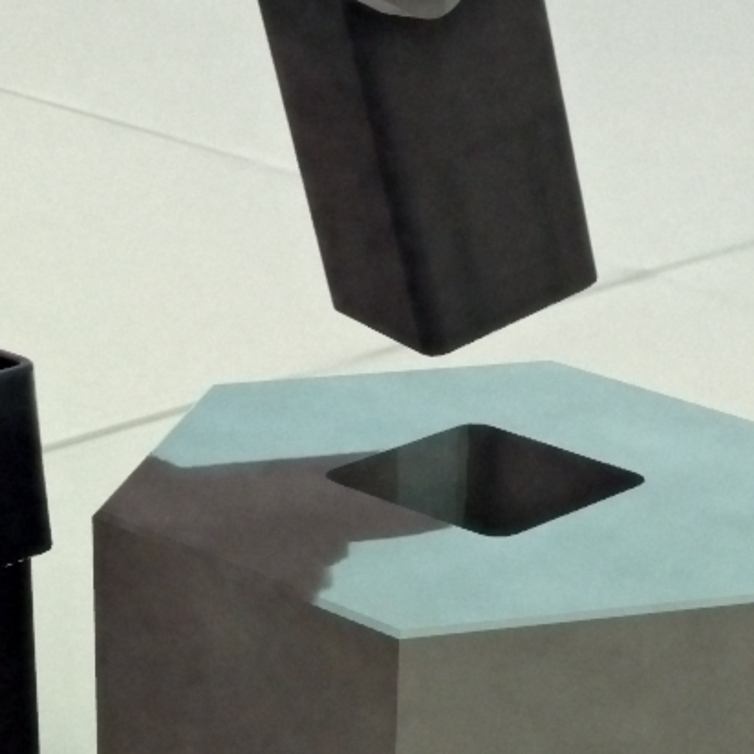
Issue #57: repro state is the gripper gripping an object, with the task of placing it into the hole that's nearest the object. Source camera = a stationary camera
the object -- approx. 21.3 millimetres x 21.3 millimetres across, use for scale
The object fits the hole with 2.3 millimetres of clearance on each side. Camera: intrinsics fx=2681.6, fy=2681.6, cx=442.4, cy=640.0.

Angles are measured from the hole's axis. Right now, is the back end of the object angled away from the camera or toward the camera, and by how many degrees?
Toward the camera, 8 degrees

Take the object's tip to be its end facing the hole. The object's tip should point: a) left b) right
a

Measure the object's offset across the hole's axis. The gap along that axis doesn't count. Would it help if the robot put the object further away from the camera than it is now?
Yes

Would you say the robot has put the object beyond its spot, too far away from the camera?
No

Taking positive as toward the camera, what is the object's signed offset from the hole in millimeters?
+4 mm

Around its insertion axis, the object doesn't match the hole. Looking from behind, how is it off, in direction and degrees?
Clockwise by 16°

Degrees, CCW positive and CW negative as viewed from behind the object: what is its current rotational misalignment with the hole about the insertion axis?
-16°

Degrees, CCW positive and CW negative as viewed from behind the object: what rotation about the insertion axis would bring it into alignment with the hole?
16°

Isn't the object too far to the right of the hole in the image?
No

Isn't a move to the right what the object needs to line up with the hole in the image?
Yes

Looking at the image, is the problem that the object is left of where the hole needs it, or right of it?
It's left of it.
